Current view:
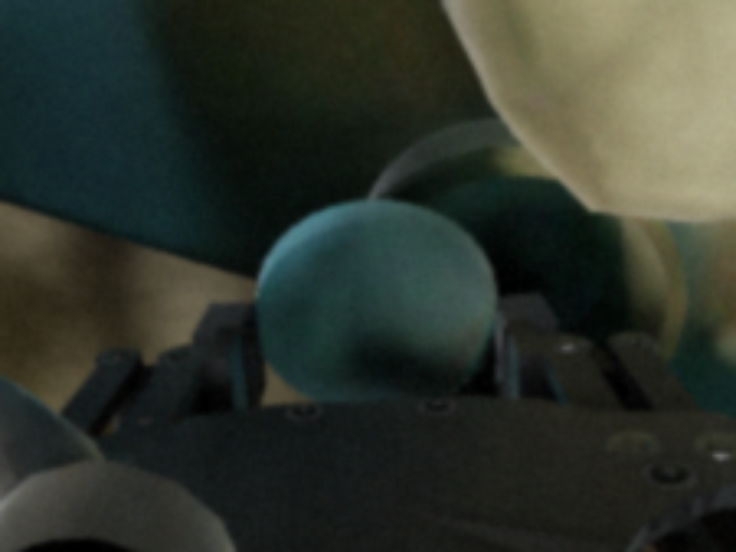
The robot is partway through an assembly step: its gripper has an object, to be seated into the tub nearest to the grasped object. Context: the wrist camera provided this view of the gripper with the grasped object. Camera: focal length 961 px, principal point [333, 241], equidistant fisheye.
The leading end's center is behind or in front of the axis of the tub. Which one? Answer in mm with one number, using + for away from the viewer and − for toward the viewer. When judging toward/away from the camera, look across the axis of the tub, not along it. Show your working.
Leading end at [376, 295], tub at [507, 321]
Gap along the axis ≈ 4.1 mm
Pushed straight in, it lands at [376, 283]
Its miss has a component of 48.6 px toward the viewer
Scale that way ≈ 4.28 px/mm
Offset = 48.6 / 4.28 = 11.4 mm
Answer: -11.4
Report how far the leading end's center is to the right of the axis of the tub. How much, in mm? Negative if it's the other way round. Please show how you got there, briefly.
Leading end at [376, 295], tub at [507, 321]
Gap along the axis ≈ 4.1 mm
Pushed straight in, it lands at [376, 283]
Its miss has a component of 128.0 px to the left
Scale that way ≈ 5.22 px/mm
Offset = 128.0 / 5.22 = 24.5 mm
Answer: -24.5
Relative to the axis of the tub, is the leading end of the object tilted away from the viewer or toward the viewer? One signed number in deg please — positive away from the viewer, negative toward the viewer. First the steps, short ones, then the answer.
If it were straight, the object would be seen about 34° from end-on
It's seen about 37° from end-on
Its tail end leans 37 - 34 = 3° away from the viewer, so its leading end points toward the viewer
Answer: -3
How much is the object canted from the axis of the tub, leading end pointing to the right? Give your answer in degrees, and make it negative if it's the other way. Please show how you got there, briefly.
Leading end at [376, 295]
10 mm back along its center line: [376, 329]
If it were straight, that would be at [375, 327]
The difference has a component of 0.9 px to the right
At about 5.64 px/mm, that's 0.9 / 5.64 = 0.2 mm
Its tail end leans asin(0.2 / 10) = 1° that way, so its leading end points to the left
Answer: -1
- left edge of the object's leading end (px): [262, 304]
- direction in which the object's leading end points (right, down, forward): [0.03, -0.56, 0.83]
